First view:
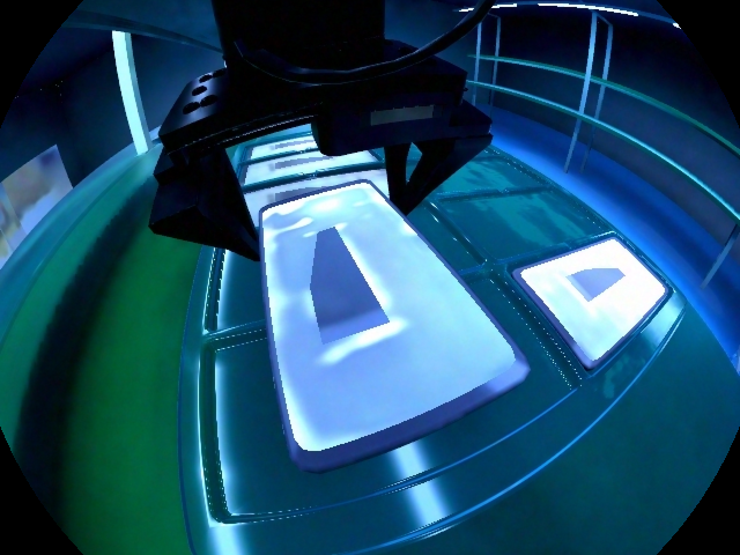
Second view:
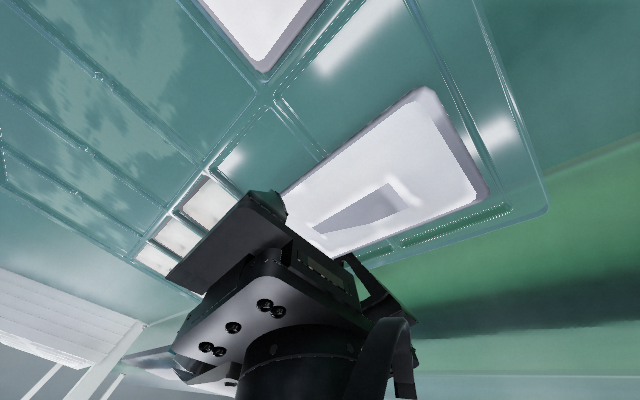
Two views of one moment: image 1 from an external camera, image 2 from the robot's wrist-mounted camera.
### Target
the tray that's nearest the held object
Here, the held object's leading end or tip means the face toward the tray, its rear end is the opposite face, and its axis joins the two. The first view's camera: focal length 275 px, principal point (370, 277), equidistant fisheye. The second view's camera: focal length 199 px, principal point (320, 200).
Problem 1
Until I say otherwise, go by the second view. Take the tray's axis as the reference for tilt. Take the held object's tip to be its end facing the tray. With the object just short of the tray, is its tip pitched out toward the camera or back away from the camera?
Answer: Out toward the camera
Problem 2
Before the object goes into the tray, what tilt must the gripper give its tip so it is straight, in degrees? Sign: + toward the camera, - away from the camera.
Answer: -4°
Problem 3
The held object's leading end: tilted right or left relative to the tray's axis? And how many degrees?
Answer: 2° left
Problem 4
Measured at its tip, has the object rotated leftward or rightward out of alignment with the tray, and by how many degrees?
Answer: Leftward, 2°
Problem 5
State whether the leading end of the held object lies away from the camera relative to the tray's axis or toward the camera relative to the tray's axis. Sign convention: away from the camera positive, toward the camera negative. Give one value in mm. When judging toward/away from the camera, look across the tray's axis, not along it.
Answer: 4.9
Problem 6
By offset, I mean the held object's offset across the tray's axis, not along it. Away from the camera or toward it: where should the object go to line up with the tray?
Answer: Toward it
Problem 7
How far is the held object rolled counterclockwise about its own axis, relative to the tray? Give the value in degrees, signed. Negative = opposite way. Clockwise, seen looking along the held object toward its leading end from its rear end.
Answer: 2
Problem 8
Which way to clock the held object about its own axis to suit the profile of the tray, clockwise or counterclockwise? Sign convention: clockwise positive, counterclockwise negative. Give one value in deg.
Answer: 2
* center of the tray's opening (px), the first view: (359, 301)
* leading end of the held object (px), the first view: (347, 265)
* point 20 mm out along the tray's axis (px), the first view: (357, 275)
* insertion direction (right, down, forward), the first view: [0.01, 0.72, 0.69]
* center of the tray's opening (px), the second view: (343, 187)
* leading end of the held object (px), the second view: (341, 210)
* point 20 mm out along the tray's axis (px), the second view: (341, 201)
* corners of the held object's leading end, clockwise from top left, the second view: (241, 222), (425, 77), (491, 192), (306, 266)
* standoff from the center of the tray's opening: 25.7 mm
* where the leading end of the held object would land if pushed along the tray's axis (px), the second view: (344, 192)
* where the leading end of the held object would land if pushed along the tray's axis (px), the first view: (350, 300)
